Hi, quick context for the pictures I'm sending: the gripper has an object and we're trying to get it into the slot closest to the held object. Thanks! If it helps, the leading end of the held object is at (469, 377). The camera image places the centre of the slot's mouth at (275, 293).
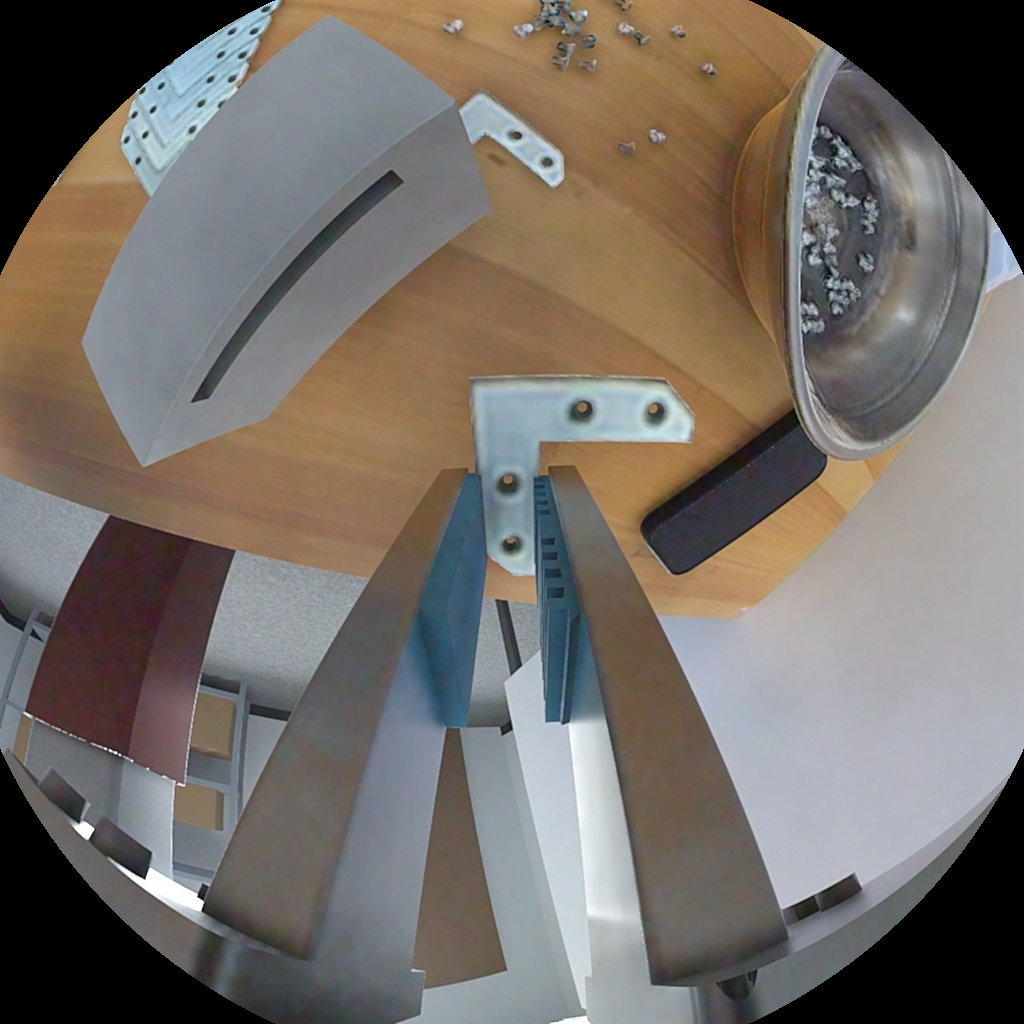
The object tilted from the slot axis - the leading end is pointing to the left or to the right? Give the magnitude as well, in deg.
left, 11°
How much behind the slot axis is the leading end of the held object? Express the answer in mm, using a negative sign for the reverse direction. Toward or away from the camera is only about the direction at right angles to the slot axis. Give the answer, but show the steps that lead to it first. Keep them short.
Leading end at (469, 377), slot at (275, 293)
Gap along the axis ≈ 31.2 mm
Pushed straight in, it lands at (375, 260)
Its miss has a component of 36.2 px away from the viewer
Scale that way ≈ 2.39 px/mm
Offset = 36.2 / 2.39 = 15.1 mm
Final answer: 15.1
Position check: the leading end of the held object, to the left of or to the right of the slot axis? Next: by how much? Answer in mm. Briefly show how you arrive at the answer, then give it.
Leading end at (469, 377), slot at (275, 293)
Gap along the axis ≈ 31.2 mm
Pushed straight in, it lands at (375, 260)
Its miss has a component of 98.4 px to the right
Scale that way ≈ 5.66 px/mm
Offset = 98.4 / 5.66 = 17.4 mm
Final answer: right, 17.4 mm
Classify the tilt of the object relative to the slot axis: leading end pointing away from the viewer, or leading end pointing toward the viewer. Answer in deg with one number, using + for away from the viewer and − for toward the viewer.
-2
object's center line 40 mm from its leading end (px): (609, 507)
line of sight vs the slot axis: 60°
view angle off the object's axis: 90°
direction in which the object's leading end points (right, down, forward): [-0.73, -0.61, -0.30]
